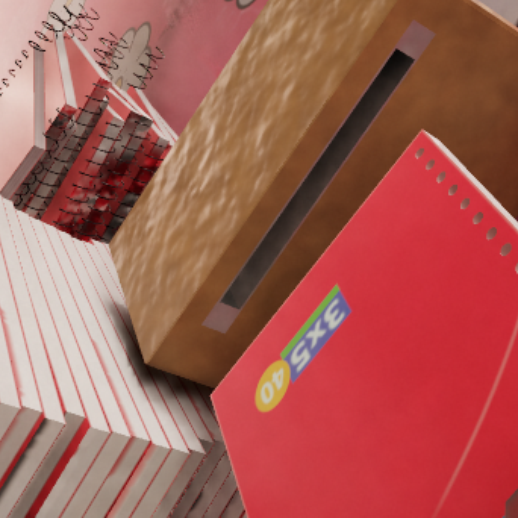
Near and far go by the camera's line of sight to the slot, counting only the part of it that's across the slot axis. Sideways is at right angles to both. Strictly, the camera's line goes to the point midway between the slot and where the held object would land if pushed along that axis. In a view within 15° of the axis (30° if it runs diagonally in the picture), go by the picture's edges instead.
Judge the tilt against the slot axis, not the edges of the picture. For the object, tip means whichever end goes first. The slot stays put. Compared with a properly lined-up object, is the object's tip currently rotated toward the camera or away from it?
The tip is rotated 5° away from the camera.
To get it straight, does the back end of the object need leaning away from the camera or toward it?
Away from the camera
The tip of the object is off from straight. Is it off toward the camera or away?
away
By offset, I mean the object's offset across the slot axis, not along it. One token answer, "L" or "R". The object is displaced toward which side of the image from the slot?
L
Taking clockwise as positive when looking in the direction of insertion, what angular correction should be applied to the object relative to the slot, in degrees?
-4°
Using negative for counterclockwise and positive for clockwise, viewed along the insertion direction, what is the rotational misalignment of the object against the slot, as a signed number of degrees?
+4°
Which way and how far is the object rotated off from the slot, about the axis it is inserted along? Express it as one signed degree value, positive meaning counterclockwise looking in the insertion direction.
-4°
